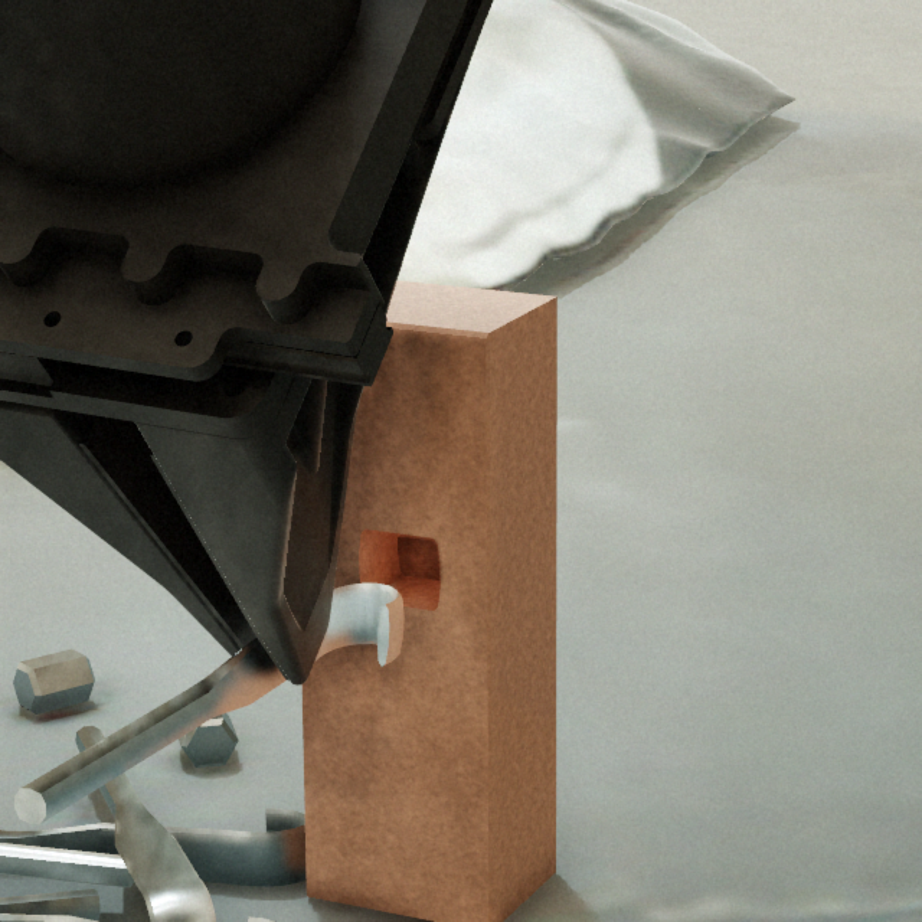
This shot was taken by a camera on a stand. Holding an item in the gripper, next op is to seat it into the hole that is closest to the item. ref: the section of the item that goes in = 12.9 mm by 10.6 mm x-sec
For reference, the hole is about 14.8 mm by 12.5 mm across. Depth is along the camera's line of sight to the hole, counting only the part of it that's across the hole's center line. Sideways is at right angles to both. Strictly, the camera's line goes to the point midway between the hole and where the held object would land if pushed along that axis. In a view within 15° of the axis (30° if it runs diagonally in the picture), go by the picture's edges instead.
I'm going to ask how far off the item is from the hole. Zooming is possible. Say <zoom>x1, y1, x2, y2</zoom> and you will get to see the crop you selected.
<zoom>220, 490, 500, 770</zoom>
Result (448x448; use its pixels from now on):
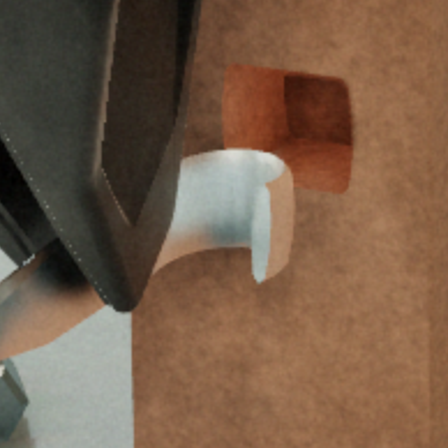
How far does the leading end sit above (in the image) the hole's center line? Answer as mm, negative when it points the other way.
-4.6
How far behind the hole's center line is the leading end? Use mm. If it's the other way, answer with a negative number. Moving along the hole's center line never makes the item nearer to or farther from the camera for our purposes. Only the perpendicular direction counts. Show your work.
Leading end at (262, 198), hole at (287, 128)
Gap along the axis ≈ 2.1 mm
Pushed straight in, it lands at (272, 191)
Its miss has a component of 47.6 px away from the viewer
Scale that way ≈ 8.25 px/mm
Offset = 47.6 / 8.25 = 5.8 mm
Answer: +5.8
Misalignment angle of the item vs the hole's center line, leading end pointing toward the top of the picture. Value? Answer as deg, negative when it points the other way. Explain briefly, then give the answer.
Leading end at (262, 198)
50 mm back along its center line: (23, 346)
If it were straight, that would be at (23, 359)
The difference has a component of 11.2 px toward the top of the picture
At about 10.69 px/mm, that's 11.2 / 10.69 = 1.0 mm
Its rear end leans asin(1.0 / 50) = 1° that way, so its leading end points toward the bottom of the picture
Answer: -1
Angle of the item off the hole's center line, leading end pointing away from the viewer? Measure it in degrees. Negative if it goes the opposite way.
+1
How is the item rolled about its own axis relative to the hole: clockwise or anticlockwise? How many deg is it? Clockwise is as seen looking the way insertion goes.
clockwise, 3°
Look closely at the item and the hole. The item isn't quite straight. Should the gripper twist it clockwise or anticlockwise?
anticlockwise
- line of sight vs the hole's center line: 32°
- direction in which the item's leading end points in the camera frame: [0.43, -0.23, 0.87]
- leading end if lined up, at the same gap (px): (277, 134)
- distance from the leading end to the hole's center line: 7.4 mm
